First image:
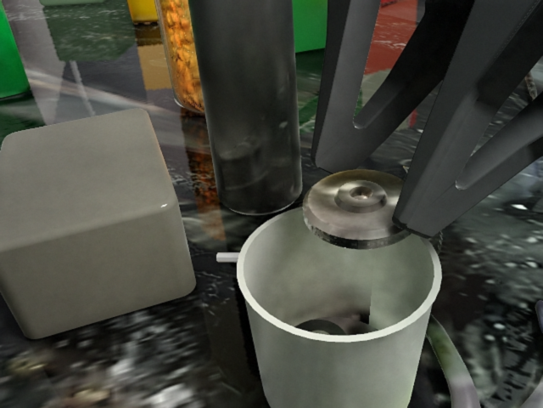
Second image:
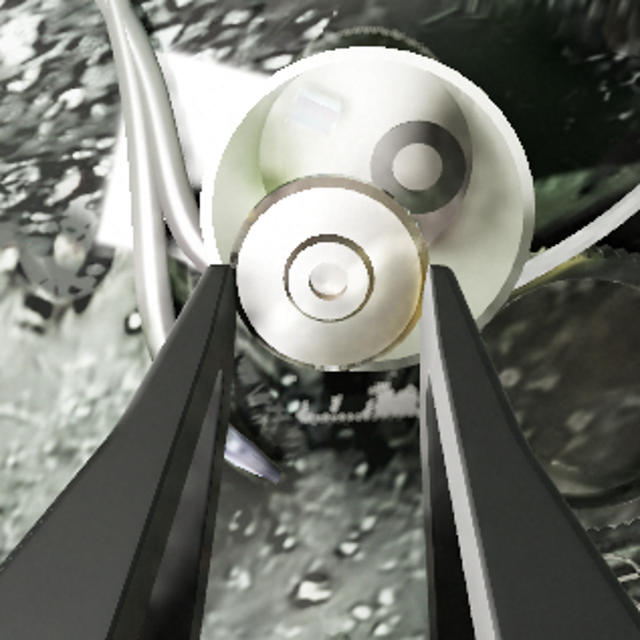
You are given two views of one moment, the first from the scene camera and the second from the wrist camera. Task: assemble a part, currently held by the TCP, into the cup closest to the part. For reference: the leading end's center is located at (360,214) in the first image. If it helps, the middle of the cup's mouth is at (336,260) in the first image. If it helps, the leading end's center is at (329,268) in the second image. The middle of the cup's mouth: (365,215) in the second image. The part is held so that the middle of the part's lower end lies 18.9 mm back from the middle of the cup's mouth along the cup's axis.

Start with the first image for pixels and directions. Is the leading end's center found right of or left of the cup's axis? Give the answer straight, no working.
right
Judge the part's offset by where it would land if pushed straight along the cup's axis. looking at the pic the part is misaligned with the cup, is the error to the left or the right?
to the right
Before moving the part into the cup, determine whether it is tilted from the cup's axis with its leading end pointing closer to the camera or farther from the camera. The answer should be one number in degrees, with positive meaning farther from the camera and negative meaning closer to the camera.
1
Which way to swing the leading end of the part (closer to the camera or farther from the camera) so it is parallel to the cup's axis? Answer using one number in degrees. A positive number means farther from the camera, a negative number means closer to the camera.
-1
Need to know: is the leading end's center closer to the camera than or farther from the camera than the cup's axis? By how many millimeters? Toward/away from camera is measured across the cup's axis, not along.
2 mm closer
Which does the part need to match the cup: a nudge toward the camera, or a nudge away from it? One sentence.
It needs a nudge away from the camera.
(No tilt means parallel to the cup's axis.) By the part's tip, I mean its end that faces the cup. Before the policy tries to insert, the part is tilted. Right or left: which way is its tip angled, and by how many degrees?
Right, 2 degrees
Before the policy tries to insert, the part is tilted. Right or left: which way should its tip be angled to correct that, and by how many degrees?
Left, 2 degrees
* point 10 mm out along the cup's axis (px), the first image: (336,234)
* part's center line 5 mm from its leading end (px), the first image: (360,199)
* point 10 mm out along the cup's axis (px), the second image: (365,230)
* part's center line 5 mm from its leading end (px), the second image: (328,277)
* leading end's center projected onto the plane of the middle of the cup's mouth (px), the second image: (334,235)
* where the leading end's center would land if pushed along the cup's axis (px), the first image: (358,265)
